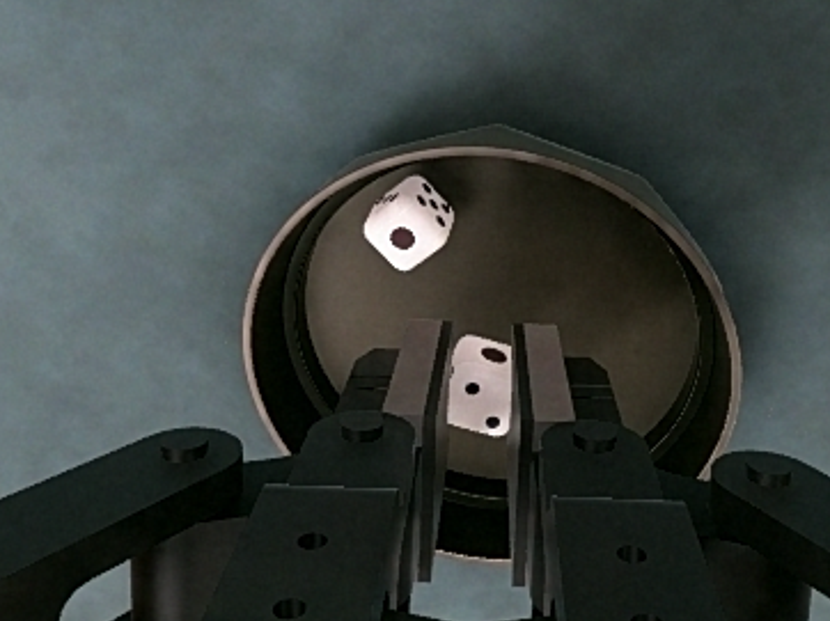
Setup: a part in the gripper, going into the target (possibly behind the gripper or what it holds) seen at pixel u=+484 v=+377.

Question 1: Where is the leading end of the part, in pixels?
(483, 365)
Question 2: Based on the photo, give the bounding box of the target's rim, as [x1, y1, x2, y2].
[250, 156, 730, 560]
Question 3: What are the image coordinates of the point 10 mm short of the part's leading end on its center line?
(482, 401)
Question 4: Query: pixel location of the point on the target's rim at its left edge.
(250, 320)
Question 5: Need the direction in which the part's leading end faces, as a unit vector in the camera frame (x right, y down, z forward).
[0.00, -0.35, 0.94]
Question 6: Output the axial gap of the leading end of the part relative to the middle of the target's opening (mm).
5.0 mm
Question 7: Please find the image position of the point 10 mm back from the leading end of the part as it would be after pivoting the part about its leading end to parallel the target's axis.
(474, 405)
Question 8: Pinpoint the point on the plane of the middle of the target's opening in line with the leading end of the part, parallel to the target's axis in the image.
(487, 347)
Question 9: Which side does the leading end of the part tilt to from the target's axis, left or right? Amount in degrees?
Left, 6°
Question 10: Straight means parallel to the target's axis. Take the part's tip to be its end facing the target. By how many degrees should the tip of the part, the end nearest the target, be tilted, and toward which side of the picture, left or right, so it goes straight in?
6° to the right
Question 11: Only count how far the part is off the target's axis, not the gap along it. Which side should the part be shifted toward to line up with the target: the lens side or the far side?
the far side
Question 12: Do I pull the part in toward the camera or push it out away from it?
Push it out away from the camera, 5.8 mm.
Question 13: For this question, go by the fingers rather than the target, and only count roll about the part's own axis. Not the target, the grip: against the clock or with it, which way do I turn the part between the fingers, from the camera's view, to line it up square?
against
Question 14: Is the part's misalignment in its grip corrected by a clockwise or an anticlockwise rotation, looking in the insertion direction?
Anticlockwise
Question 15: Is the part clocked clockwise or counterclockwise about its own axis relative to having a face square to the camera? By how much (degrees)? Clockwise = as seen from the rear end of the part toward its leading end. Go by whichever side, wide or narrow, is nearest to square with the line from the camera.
Clockwise, 16°
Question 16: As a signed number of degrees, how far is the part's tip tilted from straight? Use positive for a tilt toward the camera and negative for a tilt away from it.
-5°
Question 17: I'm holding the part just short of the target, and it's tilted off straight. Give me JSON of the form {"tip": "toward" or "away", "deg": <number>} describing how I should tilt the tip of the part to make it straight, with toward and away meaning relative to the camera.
{"tip": "toward", "deg": 5}
